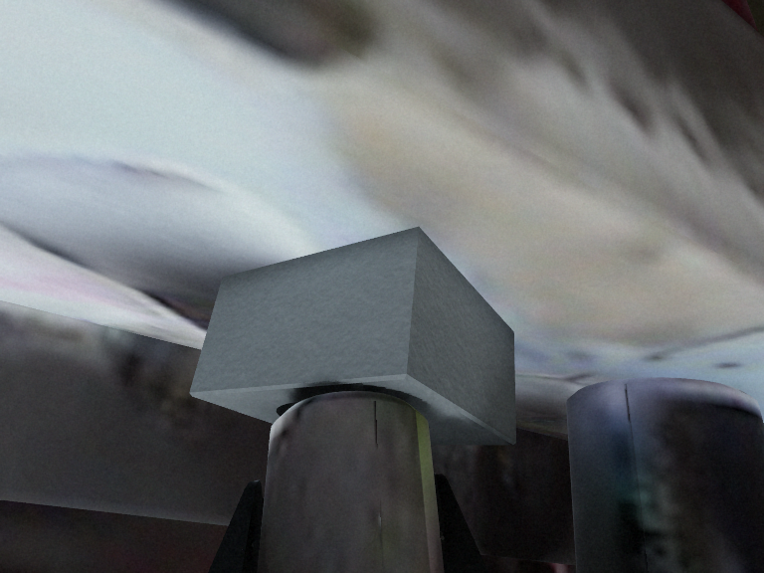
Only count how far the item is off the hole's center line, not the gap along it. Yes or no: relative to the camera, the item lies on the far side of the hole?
No

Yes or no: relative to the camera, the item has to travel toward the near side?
No

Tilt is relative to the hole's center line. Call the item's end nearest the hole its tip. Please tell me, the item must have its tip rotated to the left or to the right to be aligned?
To the right.

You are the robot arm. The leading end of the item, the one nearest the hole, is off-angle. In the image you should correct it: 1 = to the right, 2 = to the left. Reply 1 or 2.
1

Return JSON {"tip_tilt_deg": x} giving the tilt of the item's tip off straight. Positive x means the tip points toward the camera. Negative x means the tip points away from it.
{"tip_tilt_deg": -10}

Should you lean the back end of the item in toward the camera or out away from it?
away
